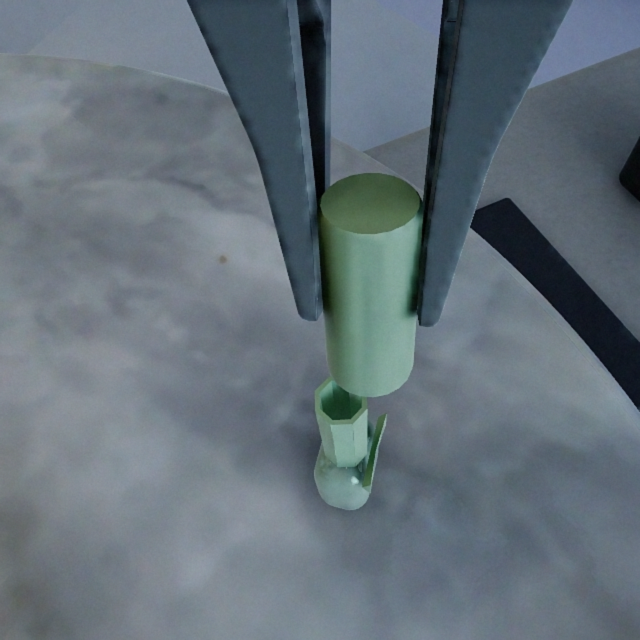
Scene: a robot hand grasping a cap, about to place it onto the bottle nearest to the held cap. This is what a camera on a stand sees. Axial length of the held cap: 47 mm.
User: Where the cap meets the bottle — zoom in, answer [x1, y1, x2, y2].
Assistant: [130, 180, 480, 530]
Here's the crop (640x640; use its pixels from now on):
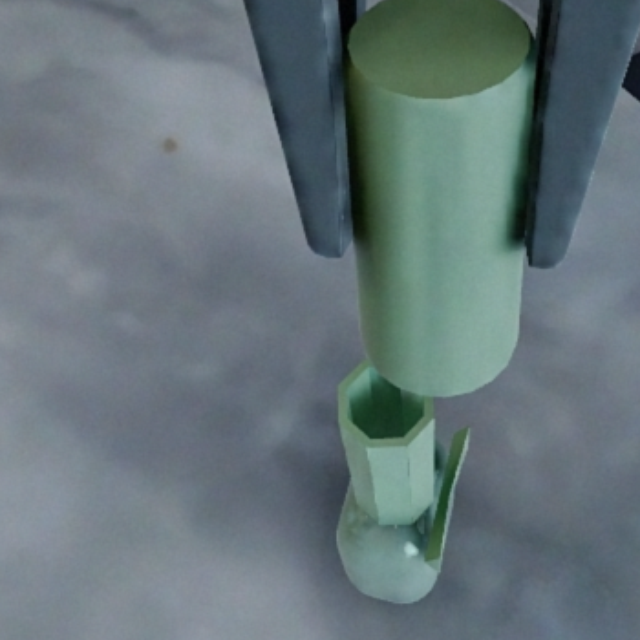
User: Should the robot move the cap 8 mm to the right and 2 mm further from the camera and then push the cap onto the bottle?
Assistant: No. That move goes the wrong way. Tilt the cap's back end 9 degrees nearer to the camera, pivoting on its bottom. Move the cap 8 mm to the left and 2 mm further from the camera. Then push it straight on.
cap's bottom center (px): (438, 330)
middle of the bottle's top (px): (385, 401)
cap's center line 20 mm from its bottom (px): (438, 229)
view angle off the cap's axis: 36 degrees
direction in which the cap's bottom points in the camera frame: [0.07, 0.65, 0.76]
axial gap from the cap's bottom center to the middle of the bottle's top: 27 mm
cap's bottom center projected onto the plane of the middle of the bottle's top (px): (437, 409)
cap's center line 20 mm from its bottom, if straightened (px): (438, 252)
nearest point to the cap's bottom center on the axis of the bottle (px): (376, 322)
